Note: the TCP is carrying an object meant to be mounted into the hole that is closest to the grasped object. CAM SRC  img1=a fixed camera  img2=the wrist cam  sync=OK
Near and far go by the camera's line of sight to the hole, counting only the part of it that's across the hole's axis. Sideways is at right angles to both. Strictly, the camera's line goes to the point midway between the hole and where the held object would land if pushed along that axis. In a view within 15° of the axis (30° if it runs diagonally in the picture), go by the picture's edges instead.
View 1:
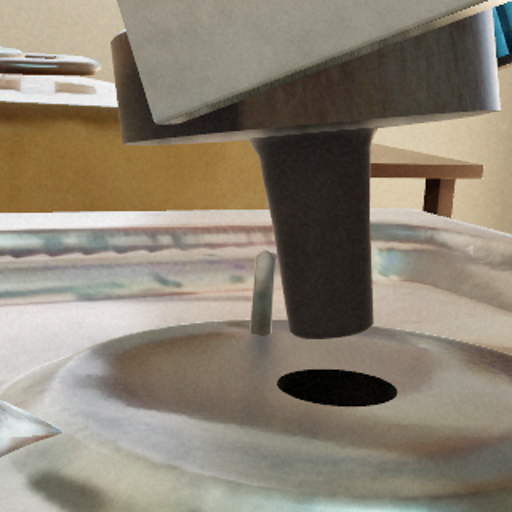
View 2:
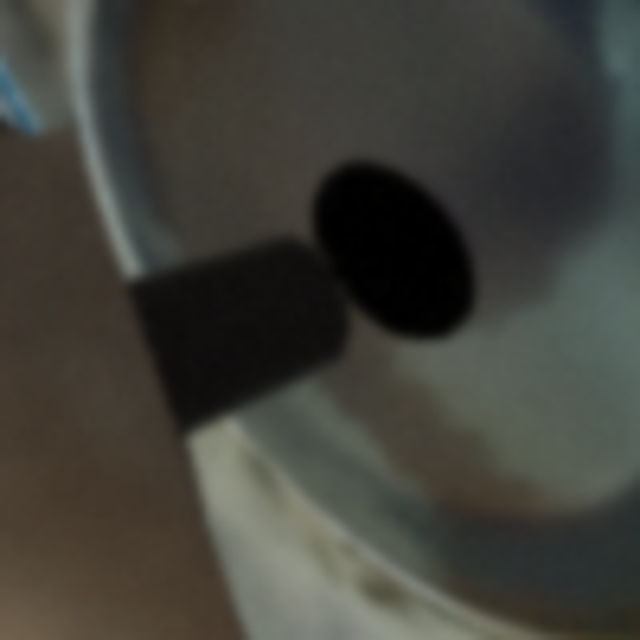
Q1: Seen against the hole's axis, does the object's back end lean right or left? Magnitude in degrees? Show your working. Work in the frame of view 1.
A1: Leading end at (331, 331)
30 mm back along its center line: (315, 157)
If it were straight, that would be at (346, 158)
The difference has a component of 31.4 px left
At about 5.93 px/mm, that's 31.4 / 5.93 = 5.3 mm
Its back end leans asin(5.3 / 30) = 10° that way, so its leading end points right
=> Left, 10 degrees

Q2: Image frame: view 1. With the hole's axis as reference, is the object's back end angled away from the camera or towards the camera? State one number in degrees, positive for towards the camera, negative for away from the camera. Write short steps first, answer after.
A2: If it were straight, the object would be seen about 75° from end-on
It's seen about 80° from end-on
Its back end leans 80 - 75 = 5° away from the camera, so its leading end points towards the camera
=> -5
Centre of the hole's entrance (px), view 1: (337, 387)
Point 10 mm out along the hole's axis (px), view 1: (342, 332)
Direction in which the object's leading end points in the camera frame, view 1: [0.09, 0.99, 0.11]
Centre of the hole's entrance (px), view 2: (389, 252)
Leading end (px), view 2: (308, 299)
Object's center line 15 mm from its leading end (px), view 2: (189, 346)
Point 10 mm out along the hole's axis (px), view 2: (325, 297)
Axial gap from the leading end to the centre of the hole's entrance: 10.3 mm
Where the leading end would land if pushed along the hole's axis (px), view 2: (374, 253)
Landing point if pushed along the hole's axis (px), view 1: (327, 388)
